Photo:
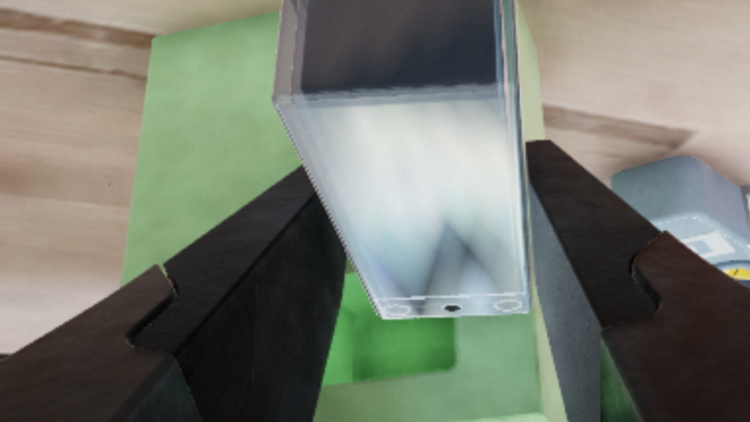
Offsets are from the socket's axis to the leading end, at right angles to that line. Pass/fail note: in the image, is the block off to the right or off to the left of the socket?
Off to the right
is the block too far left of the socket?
no
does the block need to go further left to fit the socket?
yes
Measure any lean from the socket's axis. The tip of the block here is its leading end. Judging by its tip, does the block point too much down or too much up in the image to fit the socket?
down
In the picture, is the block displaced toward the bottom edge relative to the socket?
No
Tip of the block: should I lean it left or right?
Right.
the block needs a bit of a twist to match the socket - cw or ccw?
ccw
